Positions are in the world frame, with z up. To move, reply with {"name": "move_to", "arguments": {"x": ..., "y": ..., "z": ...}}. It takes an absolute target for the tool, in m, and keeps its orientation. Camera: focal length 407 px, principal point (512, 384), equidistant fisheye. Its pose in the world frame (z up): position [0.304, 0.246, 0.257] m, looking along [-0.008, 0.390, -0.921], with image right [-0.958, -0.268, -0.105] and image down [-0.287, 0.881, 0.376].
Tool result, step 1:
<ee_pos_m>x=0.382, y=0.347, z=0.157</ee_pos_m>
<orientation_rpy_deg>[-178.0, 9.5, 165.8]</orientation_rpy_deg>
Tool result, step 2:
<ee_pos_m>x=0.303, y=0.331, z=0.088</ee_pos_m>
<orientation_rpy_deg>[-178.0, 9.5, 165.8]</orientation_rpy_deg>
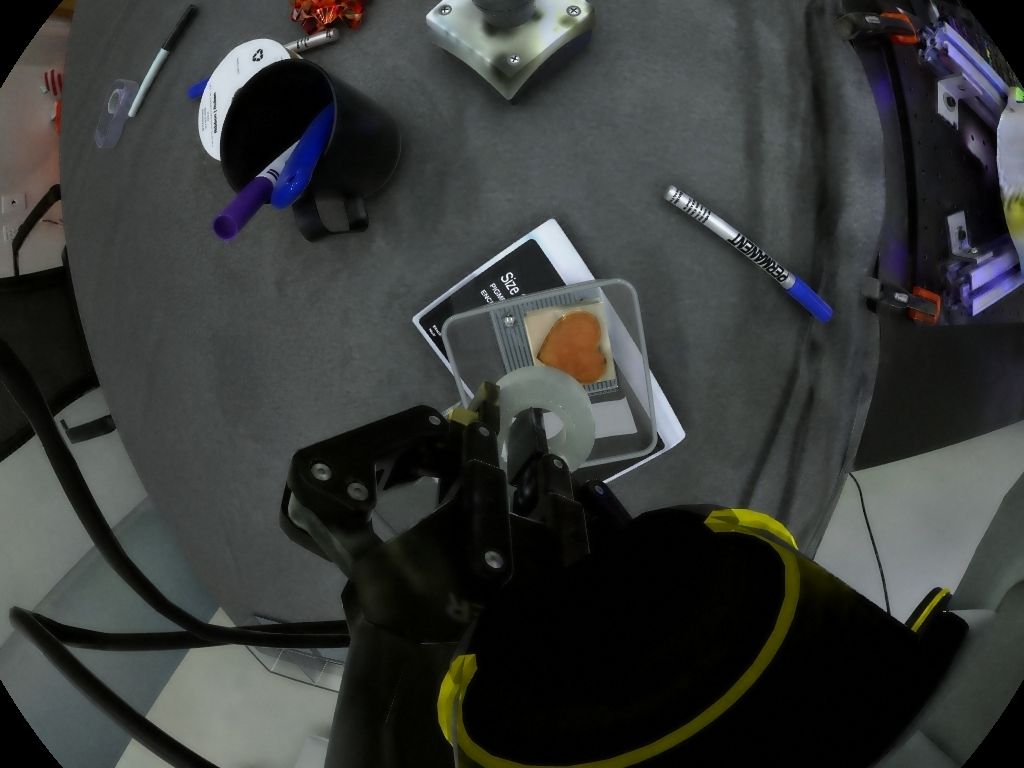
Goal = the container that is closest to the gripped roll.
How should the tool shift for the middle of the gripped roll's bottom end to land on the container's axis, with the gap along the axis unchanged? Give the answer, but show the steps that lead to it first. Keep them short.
Now at x=0.303, y=0.331, z=0.088
Move by x=-0.005, y=-0.011, z=0.000
x: 0.303 - 0.005 = 0.298
y: 0.331 - 0.011 = 0.320
z: 0.088 + 0.000 = 0.088
=> {"name": "move_to", "arguments": {"x": 0.298, "y": 0.320, "z": 0.088}}
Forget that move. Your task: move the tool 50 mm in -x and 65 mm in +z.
{"name": "move_to", "arguments": {"x": 0.253, "y": 0.331, "z": 0.153}}
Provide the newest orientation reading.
[-178.0, 9.5, 165.8]
